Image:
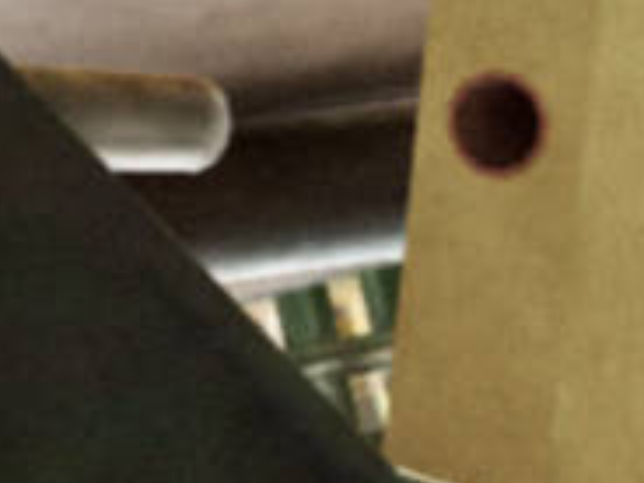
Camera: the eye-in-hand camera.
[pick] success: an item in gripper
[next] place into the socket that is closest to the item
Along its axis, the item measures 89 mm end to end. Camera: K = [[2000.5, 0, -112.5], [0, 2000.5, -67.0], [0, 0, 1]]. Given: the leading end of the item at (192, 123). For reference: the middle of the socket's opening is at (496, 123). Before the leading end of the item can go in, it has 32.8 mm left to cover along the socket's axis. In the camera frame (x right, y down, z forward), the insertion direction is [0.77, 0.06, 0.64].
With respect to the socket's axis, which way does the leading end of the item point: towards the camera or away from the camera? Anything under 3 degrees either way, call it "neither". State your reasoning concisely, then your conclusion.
Leading end at (192, 123)
10 mm back along its center line: (64, 117)
If it were straight, that would be at (66, 122)
The difference has a component of 1.9 px away from the camera
At about 13.28 px/mm, that's 1.9 / 13.28 = 0.1 mm
Its back end leans asin(0.1 / 10) = 1° that way, so its leading end points towards the camera
=> neither
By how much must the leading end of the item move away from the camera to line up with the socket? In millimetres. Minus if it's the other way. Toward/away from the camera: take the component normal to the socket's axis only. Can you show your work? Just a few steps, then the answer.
Leading end at (192, 123), socket at (496, 123)
Gap along the axis ≈ 32.8 mm
Pushed straight in, it lands at (519, 125)
Its miss has a component of 23.5 px towards the camera
Scale that way ≈ 13.03 px/mm
Offset = 23.5 / 13.03 = 1.8 mm
=> 1.8
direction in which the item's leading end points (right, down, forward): [0.78, 0.09, 0.62]
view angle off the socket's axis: 33 degrees
